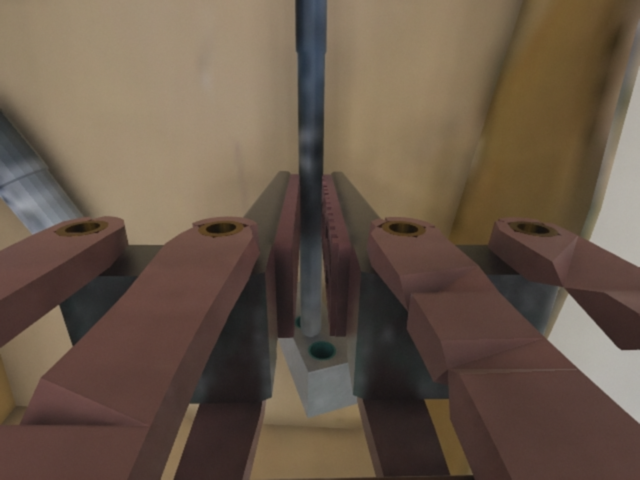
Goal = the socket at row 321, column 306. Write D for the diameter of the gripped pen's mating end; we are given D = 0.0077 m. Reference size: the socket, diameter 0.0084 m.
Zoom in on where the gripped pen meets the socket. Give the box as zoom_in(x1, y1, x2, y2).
zoom_in(230, 270, 360, 400)
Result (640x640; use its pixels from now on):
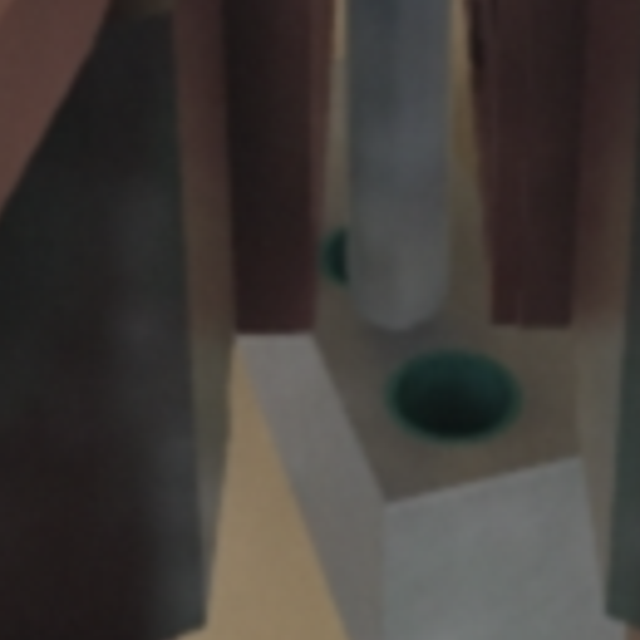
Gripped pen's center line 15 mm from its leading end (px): (398, 136)
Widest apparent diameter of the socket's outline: 104 px
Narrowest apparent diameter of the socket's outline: 63 px
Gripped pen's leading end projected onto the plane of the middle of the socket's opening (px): (398, 308)

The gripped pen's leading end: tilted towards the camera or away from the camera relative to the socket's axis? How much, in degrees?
0°
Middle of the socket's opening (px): (378, 255)

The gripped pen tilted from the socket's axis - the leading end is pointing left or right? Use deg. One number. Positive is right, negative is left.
1
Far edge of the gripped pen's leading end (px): (398, 272)

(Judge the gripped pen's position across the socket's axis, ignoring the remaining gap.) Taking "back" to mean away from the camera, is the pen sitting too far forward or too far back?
too far forward

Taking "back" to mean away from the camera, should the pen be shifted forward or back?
back
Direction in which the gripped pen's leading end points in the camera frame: [-0.01, 0.92, 0.38]

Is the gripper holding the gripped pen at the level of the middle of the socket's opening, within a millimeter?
Yes
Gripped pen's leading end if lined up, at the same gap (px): (378, 250)
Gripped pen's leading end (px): (398, 303)

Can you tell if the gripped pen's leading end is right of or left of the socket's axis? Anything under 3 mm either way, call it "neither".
neither

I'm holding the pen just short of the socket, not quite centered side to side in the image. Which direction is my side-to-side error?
Rightward.
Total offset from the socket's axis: 6.9 mm
